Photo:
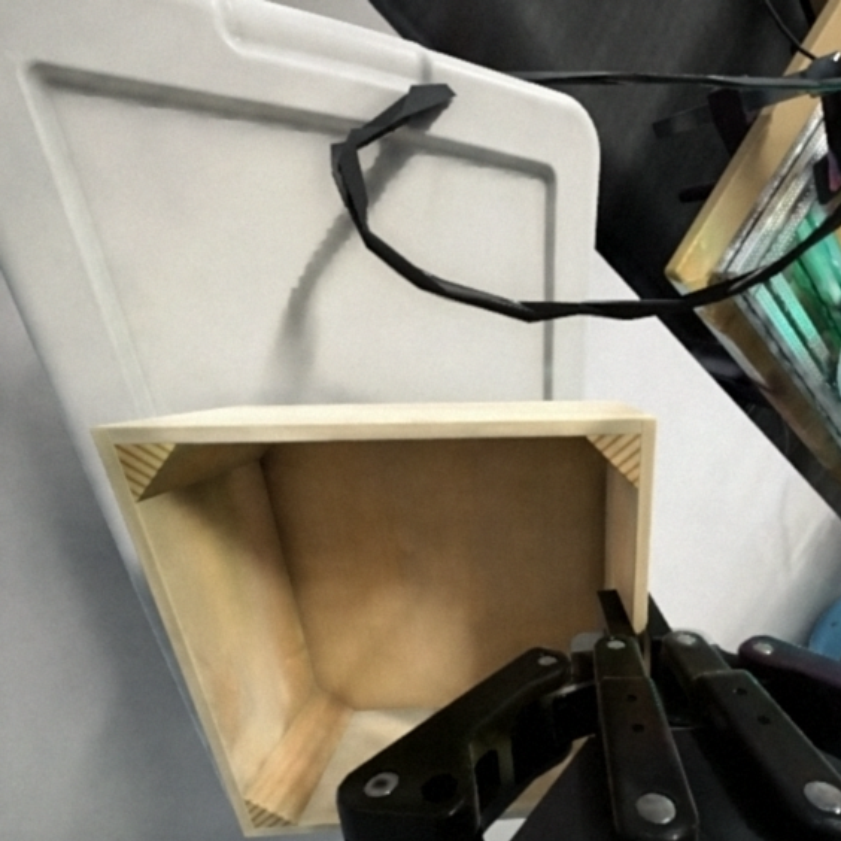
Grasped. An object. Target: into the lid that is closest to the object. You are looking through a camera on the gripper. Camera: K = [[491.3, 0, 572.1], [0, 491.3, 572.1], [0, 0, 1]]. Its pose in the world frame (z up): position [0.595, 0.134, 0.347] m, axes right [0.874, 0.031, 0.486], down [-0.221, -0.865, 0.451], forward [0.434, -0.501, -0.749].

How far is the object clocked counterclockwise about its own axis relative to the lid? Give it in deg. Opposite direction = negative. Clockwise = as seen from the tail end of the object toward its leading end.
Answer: 2

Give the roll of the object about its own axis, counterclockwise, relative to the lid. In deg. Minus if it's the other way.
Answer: 2

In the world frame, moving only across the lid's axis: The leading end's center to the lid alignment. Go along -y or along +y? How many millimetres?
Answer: 3.3 mm +y

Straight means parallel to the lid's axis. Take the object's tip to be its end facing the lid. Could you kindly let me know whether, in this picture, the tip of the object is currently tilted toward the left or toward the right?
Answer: The tip is tilted toward the right.

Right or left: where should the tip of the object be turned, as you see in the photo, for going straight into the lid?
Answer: left

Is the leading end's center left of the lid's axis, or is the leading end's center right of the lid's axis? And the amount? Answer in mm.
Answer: 9.1 mm right

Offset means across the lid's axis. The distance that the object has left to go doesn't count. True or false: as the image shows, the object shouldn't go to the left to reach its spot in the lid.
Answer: False

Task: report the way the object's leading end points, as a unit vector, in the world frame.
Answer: [0.42, -0.13, -0.90]

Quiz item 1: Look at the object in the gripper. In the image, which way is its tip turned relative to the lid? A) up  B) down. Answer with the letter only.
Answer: B

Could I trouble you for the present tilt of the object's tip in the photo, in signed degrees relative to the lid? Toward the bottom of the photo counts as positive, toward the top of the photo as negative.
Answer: +8°

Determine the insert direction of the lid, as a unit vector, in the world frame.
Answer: [0.00, 0.00, -1.00]

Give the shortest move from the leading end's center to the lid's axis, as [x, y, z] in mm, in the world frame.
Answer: [-9.2, 3.3, 0.0]

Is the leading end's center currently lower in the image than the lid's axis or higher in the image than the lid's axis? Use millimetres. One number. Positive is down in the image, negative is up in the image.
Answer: 3.6

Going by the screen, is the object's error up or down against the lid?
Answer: The error is down on the screen.
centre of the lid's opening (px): (397,521)
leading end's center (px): (452,576)
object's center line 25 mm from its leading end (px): (441,604)
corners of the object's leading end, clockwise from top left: (236,406), (618,400), (611,701), (318,717)
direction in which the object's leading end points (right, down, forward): [-0.07, -0.39, 0.92]
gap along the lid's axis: 55.3 mm
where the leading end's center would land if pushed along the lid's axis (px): (417,524)
